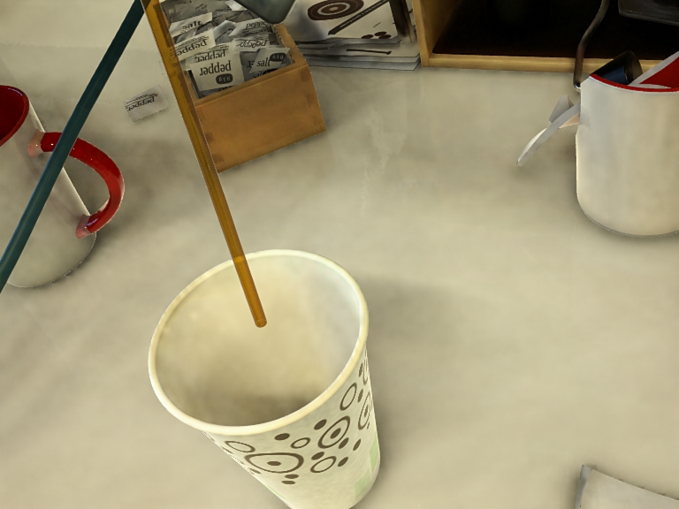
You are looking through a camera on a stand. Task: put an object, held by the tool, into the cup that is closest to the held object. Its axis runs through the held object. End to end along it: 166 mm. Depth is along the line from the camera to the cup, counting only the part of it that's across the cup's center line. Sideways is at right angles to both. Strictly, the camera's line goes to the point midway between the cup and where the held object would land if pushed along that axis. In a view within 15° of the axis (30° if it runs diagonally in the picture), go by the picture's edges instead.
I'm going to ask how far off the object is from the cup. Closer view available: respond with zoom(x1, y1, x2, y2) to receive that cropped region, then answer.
zoom(120, 99, 530, 509)
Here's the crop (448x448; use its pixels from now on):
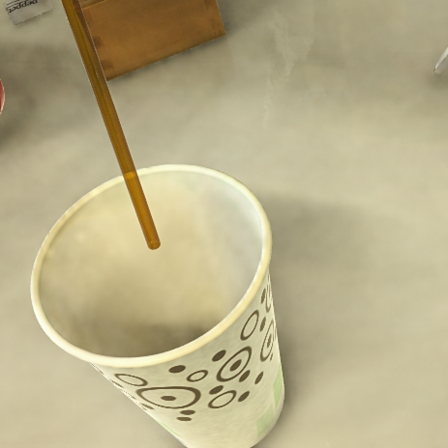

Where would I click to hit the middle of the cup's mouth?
(148, 253)

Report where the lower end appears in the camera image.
(154, 246)

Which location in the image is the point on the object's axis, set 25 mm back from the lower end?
(137, 194)

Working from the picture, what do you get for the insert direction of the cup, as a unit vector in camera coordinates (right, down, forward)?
[0.21, 0.66, 0.72]

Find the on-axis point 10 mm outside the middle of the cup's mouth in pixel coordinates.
(140, 236)

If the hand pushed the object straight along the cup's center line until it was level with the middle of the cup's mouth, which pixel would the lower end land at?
(159, 255)

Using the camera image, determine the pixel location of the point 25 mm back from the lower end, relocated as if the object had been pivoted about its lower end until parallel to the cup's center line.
(132, 201)

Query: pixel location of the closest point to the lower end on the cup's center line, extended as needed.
(144, 243)

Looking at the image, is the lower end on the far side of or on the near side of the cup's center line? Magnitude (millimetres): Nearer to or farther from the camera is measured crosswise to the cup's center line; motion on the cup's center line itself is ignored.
3.2 mm to the near side

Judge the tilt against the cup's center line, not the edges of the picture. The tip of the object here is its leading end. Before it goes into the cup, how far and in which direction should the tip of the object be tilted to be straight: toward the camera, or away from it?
5° away from the camera

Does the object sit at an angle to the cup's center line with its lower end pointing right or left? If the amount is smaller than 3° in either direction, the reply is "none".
left

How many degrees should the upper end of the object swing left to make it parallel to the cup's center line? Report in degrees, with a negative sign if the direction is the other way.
5

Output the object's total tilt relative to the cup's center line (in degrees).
7
